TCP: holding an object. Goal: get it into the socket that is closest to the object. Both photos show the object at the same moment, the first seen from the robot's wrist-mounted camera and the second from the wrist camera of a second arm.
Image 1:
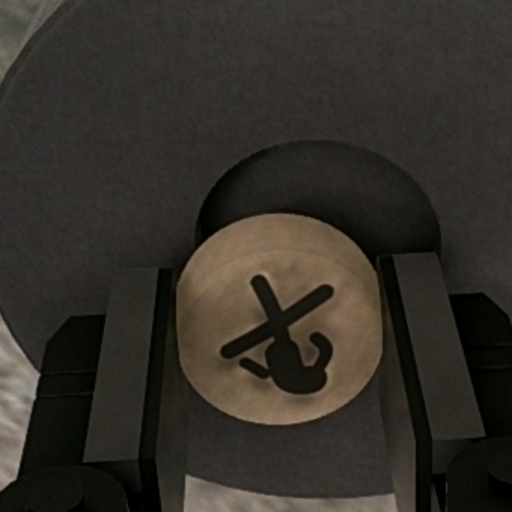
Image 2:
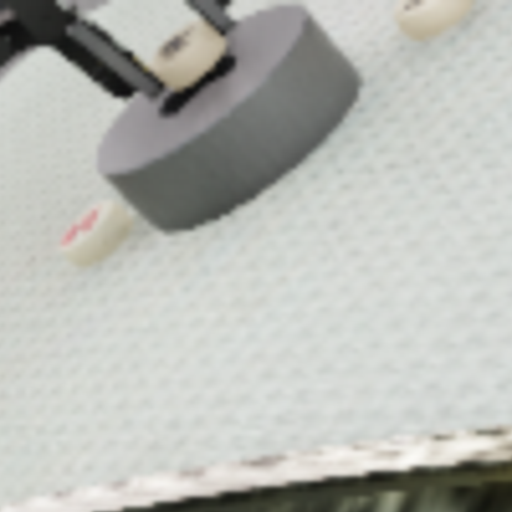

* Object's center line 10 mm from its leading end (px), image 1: (280, 342)
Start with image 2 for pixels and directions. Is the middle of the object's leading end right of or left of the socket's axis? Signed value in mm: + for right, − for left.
4.8
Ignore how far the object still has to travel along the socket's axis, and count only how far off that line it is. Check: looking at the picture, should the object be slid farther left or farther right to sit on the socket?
Farther left
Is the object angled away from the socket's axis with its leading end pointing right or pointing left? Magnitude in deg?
Right, 5.1 degrees
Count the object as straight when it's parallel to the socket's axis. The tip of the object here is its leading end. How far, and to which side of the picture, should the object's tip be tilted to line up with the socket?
5.1° to the left
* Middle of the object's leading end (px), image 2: (199, 64)
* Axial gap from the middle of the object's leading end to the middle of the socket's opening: 4.1 mm
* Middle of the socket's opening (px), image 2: (197, 85)
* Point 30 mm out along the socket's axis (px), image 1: (308, 406)
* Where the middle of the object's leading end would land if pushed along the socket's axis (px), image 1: (280, 276)
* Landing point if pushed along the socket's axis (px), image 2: (207, 73)
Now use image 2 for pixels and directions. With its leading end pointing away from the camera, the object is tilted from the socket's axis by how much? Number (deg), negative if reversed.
2.3
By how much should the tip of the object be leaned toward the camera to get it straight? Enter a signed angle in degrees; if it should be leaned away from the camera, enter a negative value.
2.3°
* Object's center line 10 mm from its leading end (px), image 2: (177, 45)
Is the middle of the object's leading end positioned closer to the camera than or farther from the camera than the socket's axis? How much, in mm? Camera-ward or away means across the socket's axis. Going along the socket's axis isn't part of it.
Farther, 3.9 mm
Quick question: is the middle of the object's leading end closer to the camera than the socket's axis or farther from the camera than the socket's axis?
Farther
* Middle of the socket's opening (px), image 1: (318, 249)
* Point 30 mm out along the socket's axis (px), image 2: (136, 21)
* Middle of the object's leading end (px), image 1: (278, 295)
